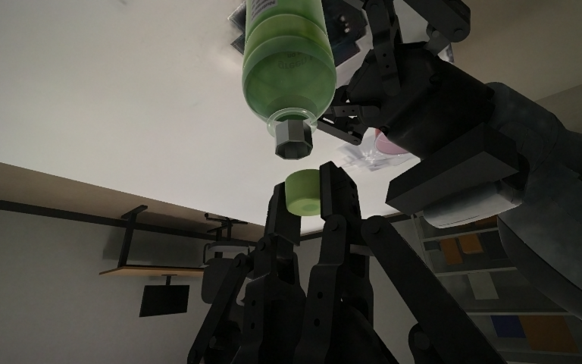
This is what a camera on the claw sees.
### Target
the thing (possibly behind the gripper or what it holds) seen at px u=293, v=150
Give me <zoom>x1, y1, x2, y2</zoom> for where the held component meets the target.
<zoom>230, 120, 340, 230</zoom>
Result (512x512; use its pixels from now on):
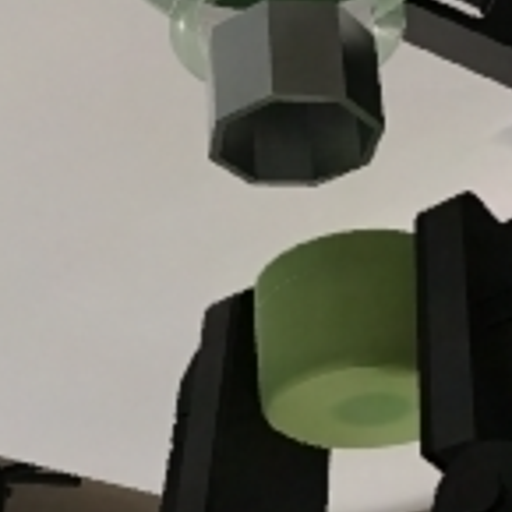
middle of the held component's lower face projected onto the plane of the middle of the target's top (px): [352, 183]
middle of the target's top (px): [295, 143]
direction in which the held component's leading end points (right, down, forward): [-0.04, -0.86, 0.50]
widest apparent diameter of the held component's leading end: 216 px
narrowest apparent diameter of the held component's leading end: 107 px
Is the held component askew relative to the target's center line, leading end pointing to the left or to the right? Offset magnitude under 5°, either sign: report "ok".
ok
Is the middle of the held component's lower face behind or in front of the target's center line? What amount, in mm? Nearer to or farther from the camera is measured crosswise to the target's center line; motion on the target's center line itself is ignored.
behind, 11.6 mm
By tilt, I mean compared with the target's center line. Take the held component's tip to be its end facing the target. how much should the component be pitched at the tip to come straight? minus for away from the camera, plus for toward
+5°
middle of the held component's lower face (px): [361, 287]
